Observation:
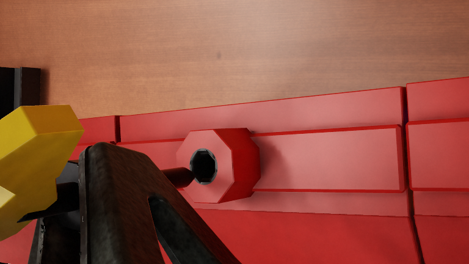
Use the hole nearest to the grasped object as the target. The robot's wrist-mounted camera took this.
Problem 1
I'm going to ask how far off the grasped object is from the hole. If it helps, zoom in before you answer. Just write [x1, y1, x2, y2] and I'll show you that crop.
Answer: [130, 130, 230, 230]
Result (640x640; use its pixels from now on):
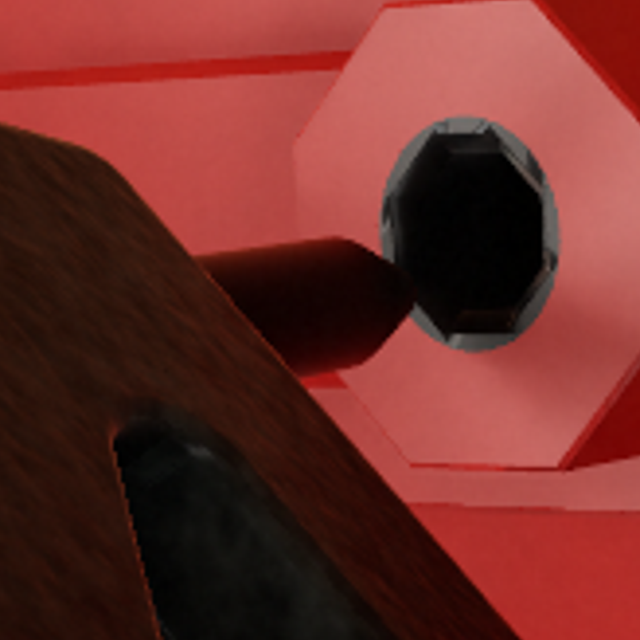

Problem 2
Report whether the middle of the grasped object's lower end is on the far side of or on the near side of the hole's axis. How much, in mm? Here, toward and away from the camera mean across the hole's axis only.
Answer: 3 mm to the far side

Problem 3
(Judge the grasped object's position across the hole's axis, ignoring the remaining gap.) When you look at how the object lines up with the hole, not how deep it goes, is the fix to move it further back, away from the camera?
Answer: No

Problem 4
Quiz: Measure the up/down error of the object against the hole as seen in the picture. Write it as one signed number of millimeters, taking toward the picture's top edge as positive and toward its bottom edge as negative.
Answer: -2 mm

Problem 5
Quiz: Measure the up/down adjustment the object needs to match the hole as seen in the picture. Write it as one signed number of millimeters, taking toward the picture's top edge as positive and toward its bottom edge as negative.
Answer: +2 mm

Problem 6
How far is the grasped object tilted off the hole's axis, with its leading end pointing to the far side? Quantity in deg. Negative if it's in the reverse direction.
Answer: 14

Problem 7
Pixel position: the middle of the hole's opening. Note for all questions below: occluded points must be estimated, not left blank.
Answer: (468, 234)

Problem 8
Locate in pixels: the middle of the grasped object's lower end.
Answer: (395, 293)

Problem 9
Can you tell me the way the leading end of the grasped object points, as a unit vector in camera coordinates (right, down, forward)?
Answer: [0.38, 0.00, 0.92]

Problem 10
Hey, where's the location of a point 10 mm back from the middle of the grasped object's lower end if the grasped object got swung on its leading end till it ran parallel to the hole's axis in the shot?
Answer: (246, 313)

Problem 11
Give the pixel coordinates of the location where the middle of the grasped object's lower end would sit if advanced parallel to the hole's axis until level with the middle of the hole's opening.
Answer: (422, 289)

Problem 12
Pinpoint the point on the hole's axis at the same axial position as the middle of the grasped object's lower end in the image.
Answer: (441, 237)
